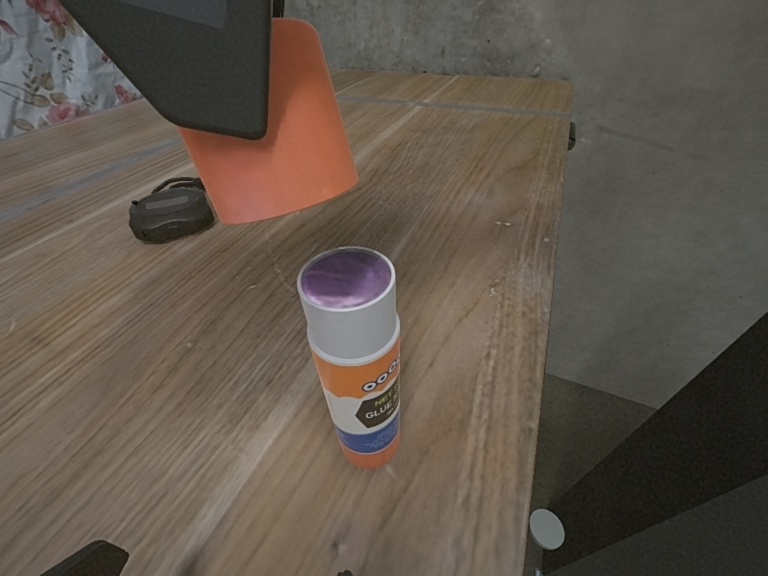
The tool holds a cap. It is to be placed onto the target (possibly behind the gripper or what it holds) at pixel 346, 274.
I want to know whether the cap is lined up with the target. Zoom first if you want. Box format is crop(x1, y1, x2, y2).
crop(130, 100, 450, 420)
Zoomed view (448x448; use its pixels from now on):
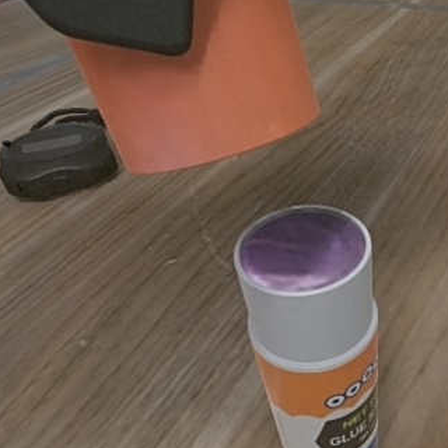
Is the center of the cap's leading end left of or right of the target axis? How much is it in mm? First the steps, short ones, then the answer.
Bottom at [226, 137], target at [302, 244]
Gap along the axis ≈ 23.2 mm
Pushed straight on, it lands at [256, 259]
Its miss has a component of 48.7 px left
Scale that way ≈ 5.77 px/mm
Offset = 48.7 / 5.77 = 8.4 mm
Answer: left, 8.4 mm
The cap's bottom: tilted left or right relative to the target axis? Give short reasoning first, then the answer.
Bottom at [226, 137]
10 mm back along its center line: [198, 60]
If it were straight, that would be at [208, 63]
The difference has a component of 10.9 px left
At about 8.15 px/mm, that's 10.9 / 8.15 = 1.3 mm
Its top leans asin(1.3 / 10) = 7° that way, so its bottom points right
Answer: right
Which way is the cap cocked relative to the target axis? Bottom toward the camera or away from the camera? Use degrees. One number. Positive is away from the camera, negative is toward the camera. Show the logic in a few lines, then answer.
If it were straight, the cap would be seen about 64° from end-on
It's seen about 80° from end-on
Its top leans 80 - 64 = 16° away from the camera, so its bottom points toward the camera
Answer: -16
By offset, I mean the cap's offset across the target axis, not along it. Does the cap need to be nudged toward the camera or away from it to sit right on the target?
Away from it
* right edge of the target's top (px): [369, 232]
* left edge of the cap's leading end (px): [129, 164]
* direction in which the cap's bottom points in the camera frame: [0.23, 0.85, 0.47]
